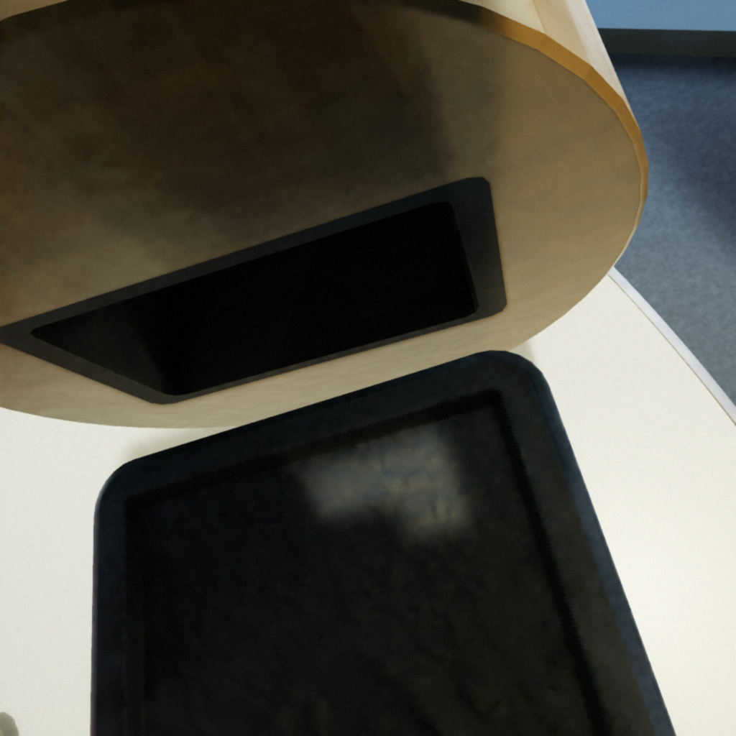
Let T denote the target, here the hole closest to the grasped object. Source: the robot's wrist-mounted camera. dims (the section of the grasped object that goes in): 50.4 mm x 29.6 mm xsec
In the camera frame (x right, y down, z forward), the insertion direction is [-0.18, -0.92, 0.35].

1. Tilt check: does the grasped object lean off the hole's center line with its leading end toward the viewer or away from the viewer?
away
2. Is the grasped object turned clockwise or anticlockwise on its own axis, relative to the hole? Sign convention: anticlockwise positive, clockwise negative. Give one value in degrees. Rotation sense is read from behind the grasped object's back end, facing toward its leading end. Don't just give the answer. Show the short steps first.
Across its leading end, its midline runs from [178, 488] to [522, 384]
Matched to the hole, that would run from [177, 488] to [522, 385]
So it's rolled about 1° anticlockwise
Answer: 1
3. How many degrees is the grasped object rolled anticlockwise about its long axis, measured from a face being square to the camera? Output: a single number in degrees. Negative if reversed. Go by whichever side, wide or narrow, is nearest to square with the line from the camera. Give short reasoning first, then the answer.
Across its leading end, its midline runs from [178, 488] to [522, 384]
Square to the camera, that would run from [154, 475] to [519, 404]
So it's rolled about 16° anticlockwise
Answer: 16
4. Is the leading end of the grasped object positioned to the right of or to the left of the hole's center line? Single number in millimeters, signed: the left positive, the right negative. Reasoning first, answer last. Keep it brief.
Leading end at [340, 439], hole at [278, 321]
Gap along the axis ≈ 17.6 mm
Pushed straight in, it lands at [319, 314]
Its miss has a component of 41.9 px to the right
Scale that way ≈ 7.42 px/mm
Offset = 41.9 / 7.42 = 5.6 mm
Answer: -5.6
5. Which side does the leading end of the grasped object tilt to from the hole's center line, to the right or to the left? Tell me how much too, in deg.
1° left
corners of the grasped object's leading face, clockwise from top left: [103, 461], [511, 331], [529, 421], [231, 507]
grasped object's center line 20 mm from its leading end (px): [371, 606]
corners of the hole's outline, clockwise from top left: [23, 332], [451, 195], [481, 312], [173, 397]
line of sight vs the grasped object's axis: 70°
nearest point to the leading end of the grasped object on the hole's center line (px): [296, 447]
